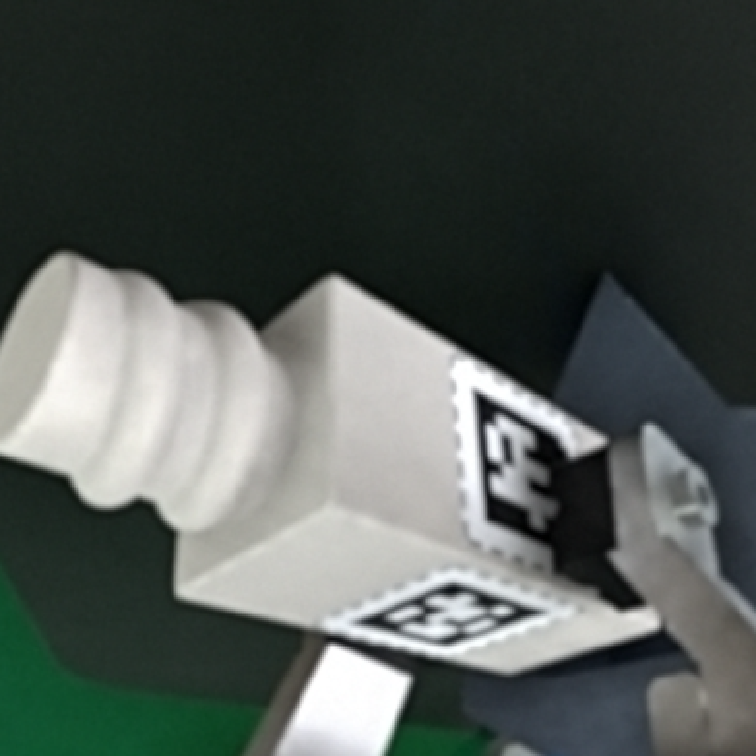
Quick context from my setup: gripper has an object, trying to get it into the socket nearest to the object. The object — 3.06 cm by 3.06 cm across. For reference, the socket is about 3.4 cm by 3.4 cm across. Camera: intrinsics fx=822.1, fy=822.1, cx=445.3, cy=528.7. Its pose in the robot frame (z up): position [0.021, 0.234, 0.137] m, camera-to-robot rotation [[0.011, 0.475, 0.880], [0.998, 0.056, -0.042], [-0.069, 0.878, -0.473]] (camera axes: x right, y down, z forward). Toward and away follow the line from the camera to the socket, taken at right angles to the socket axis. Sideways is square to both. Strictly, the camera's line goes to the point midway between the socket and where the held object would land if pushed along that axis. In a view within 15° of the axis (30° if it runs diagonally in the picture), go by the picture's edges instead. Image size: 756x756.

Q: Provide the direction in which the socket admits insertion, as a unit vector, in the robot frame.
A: [0.75, 0.66, 0.00]

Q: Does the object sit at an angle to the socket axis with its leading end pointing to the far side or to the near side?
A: far side

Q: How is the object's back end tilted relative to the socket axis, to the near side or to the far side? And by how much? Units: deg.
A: near side, 3.9 degrees

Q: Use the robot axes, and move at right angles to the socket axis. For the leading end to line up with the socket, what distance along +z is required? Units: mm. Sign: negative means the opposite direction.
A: -3

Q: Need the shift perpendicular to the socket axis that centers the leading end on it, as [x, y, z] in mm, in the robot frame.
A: [-1.2, 1.4, -2.8]

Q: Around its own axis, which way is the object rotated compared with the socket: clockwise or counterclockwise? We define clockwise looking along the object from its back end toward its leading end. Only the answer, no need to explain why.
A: counterclockwise

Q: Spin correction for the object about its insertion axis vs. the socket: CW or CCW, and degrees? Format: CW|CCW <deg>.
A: CW 3.2

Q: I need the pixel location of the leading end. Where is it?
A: (568, 565)

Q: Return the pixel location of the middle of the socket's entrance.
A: (615, 573)

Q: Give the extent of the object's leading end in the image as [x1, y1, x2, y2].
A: [492, 452, 663, 673]

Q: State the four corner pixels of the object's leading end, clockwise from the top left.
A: (492, 515), (630, 452), (663, 627), (507, 673)

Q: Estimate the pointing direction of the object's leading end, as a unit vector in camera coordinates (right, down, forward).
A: [0.69, 0.26, 0.67]

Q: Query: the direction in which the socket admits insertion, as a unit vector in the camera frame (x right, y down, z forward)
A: [0.66, 0.39, 0.64]

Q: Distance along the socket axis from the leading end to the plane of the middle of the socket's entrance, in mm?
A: 12 mm

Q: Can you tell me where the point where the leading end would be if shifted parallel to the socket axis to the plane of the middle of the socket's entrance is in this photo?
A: (606, 590)

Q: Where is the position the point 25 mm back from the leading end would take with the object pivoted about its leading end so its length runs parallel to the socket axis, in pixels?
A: (471, 503)
